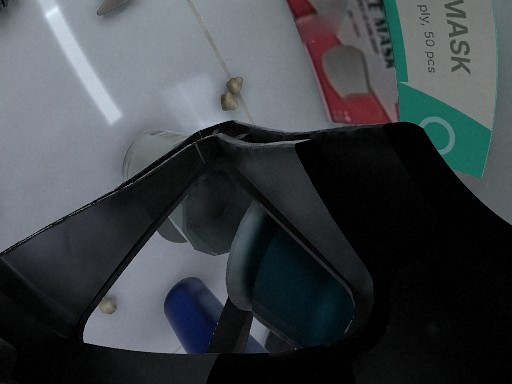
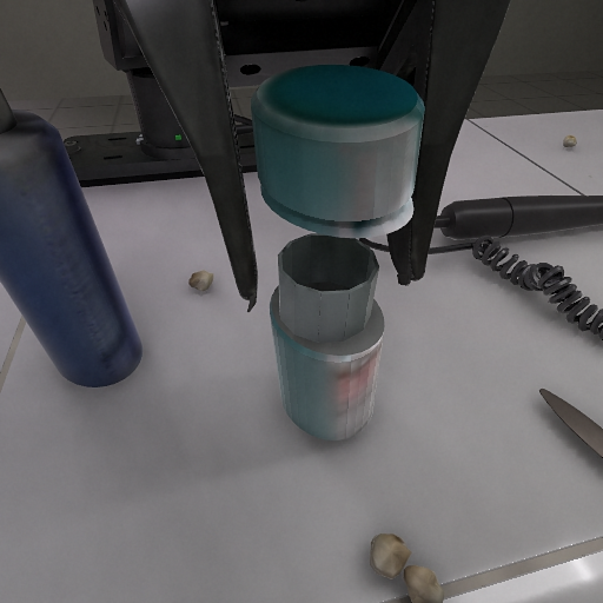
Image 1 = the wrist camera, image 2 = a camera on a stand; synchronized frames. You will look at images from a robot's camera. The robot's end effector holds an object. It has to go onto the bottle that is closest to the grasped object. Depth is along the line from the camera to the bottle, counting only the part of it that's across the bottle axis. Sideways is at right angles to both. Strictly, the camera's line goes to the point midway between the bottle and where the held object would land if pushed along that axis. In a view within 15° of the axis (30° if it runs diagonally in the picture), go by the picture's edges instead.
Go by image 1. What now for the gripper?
Shift the object 2.9 mm toward the bottom of the picture and 1.5 mm toward the viewer. Then guide it straight on.
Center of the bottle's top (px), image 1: [227, 212]
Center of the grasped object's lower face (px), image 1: [290, 237]
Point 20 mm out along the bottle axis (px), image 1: [269, 238]
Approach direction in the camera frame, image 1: [-0.61, -0.26, 0.74]
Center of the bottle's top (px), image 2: [327, 260]
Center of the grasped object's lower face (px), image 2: [335, 191]
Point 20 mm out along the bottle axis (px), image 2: [332, 201]
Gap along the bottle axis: 24.6 mm
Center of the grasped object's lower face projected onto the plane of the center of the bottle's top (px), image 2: [329, 267]
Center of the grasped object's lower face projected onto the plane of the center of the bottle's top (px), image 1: [235, 206]
